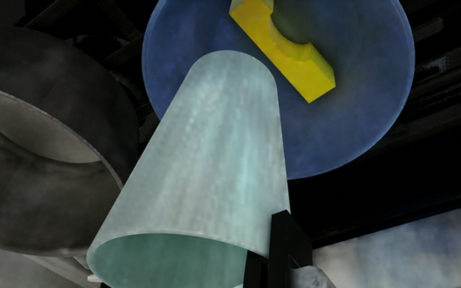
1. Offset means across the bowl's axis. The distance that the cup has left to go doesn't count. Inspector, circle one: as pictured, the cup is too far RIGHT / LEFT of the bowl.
Left
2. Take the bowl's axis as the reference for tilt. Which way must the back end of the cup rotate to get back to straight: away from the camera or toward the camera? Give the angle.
Toward the camera, 6°
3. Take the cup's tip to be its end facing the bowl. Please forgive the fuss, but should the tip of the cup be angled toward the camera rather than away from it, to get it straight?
No
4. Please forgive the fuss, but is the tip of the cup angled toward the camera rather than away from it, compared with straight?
Yes
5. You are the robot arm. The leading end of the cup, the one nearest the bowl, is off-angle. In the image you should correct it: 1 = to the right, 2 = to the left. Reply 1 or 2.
2
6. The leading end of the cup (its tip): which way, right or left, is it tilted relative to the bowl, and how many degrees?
Right, 2°
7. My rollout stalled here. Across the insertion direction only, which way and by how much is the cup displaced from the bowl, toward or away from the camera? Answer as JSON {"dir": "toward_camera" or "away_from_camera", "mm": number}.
{"dir": "toward_camera", "mm": 1.8}
